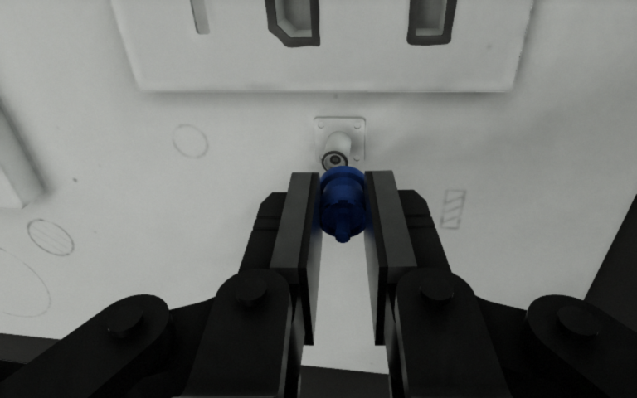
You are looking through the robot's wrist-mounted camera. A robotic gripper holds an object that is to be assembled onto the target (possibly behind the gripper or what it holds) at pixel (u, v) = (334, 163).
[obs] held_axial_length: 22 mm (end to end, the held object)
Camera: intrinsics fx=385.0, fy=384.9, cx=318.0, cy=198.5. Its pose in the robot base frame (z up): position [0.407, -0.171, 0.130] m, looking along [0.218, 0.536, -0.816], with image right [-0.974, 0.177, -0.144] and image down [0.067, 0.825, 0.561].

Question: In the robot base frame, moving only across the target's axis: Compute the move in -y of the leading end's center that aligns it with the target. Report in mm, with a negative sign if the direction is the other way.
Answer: 0.8
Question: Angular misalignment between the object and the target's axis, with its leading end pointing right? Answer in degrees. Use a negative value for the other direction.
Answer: -5.8
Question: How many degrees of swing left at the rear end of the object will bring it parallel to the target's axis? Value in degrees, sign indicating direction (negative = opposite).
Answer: 5.8
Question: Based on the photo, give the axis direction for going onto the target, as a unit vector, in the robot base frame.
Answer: [0.00, 0.00, -1.00]
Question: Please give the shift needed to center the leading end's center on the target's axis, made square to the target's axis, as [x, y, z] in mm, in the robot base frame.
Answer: [3.9, -0.8, 0.0]
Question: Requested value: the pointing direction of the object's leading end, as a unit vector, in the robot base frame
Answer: [0.09, -0.04, -0.99]
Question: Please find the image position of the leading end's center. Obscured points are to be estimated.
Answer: (343, 186)
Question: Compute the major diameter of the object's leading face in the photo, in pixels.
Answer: 50
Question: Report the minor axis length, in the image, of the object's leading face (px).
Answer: 41
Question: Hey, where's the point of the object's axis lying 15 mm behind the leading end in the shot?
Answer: (343, 219)
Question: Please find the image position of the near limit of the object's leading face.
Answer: (347, 164)
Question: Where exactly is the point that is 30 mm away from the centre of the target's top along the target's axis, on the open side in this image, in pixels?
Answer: (321, 220)
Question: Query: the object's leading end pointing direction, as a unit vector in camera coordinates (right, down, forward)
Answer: [0.05, -0.59, 0.81]
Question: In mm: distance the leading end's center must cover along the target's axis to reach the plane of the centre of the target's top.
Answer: 12.9 mm
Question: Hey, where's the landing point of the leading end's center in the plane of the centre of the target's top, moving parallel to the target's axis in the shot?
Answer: (347, 164)
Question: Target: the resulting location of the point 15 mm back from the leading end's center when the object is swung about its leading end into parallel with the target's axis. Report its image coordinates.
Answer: (337, 217)
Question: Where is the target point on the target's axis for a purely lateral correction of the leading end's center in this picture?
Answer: (329, 185)
